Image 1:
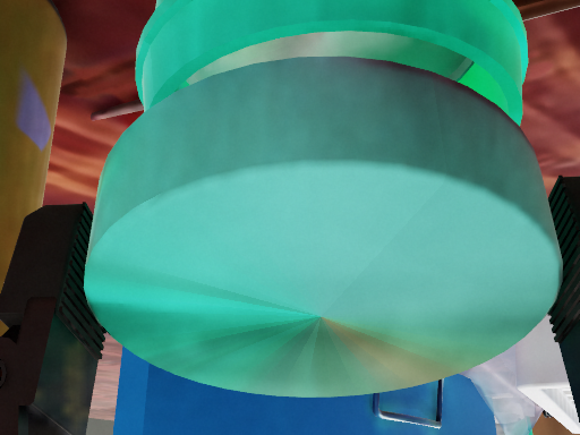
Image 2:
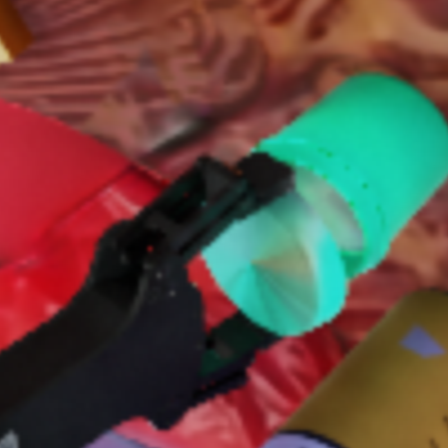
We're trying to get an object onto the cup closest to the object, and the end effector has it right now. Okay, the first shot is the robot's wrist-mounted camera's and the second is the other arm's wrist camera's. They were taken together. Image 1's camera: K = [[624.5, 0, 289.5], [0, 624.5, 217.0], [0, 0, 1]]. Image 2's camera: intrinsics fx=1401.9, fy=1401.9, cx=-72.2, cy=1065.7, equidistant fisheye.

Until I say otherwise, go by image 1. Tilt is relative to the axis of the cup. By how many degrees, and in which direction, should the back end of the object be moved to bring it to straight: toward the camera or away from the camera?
13°, away from the camera
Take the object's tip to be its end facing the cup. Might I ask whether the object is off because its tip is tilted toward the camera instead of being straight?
No
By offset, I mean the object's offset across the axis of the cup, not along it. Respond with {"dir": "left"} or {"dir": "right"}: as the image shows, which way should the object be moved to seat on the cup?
{"dir": "right"}
